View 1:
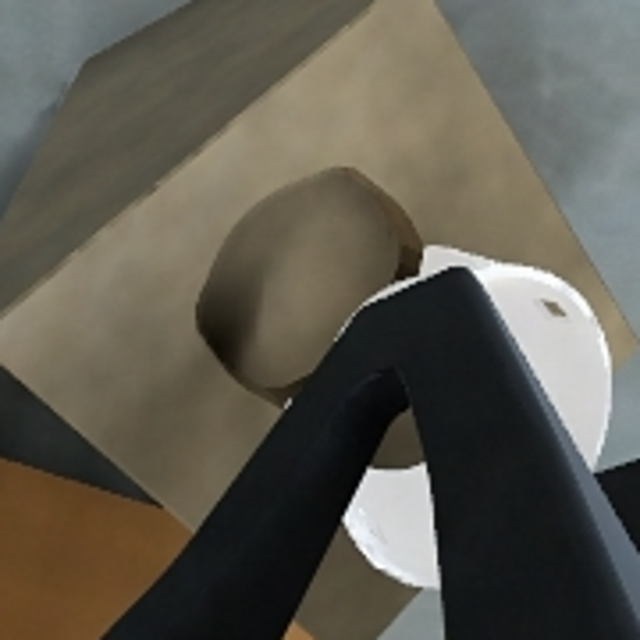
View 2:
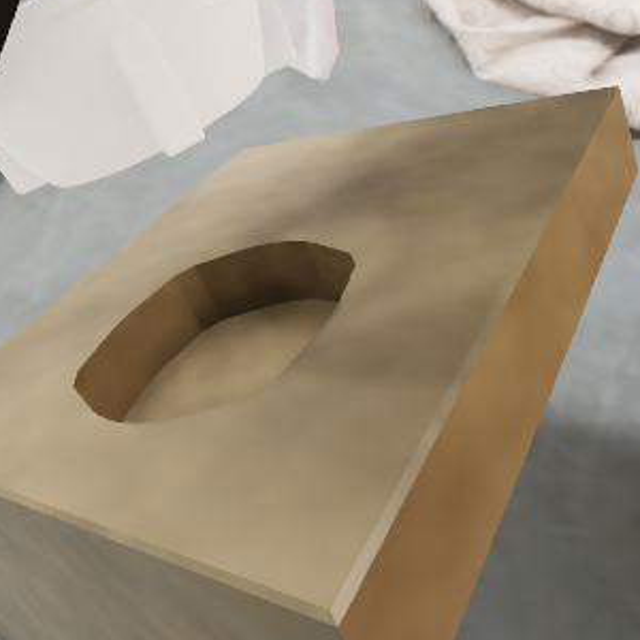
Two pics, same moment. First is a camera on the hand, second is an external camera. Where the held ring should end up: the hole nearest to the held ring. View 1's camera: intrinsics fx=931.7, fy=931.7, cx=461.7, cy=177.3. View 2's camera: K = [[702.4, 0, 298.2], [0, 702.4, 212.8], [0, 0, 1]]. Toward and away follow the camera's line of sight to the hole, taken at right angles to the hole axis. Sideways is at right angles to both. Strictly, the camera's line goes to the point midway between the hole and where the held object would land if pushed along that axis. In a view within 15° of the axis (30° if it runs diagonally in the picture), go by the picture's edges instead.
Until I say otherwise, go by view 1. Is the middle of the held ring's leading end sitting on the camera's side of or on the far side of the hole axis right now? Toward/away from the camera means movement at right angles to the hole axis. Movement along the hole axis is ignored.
far side

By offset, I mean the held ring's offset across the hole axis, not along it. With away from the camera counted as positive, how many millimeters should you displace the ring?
-4.6 mm

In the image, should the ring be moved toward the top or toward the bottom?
Top

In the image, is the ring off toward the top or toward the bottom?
Bottom

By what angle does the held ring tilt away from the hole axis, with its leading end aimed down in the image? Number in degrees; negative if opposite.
2

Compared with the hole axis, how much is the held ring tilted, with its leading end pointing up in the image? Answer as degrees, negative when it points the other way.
-2
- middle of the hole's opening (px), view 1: [322, 291]
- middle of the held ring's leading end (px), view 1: [413, 379]
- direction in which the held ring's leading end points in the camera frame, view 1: [-0.55, -0.15, 0.82]
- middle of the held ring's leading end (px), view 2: [158, 125]
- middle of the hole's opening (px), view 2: [213, 319]
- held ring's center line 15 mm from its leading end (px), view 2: [91, 4]
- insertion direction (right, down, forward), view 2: [0.38, 0.85, 0.37]
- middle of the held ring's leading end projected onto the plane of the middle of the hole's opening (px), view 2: [244, 295]
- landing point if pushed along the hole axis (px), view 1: [333, 320]

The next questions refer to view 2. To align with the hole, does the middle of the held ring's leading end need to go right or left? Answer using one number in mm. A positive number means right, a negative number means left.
-4.9
